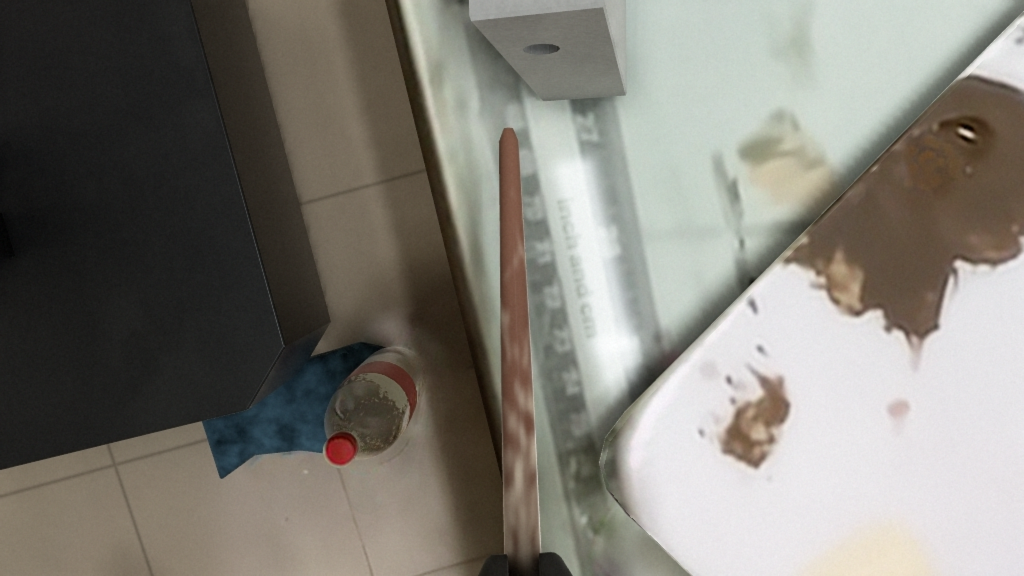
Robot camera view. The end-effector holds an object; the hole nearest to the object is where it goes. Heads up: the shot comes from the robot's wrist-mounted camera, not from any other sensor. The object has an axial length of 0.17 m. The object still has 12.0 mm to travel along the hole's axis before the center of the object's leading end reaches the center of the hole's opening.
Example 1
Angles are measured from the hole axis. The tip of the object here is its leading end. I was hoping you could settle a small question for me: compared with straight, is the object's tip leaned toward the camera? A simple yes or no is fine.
No
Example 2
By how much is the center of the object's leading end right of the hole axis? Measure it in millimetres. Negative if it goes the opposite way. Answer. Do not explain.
-5.5
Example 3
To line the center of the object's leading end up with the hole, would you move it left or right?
Right
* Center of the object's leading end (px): (508, 128)
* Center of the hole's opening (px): (541, 49)
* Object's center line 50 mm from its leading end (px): (518, 438)
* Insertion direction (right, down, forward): [-0.02, -1.00, -0.08]
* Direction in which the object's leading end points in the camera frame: [-0.03, -1.00, -0.01]
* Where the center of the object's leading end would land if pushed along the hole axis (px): (506, 51)
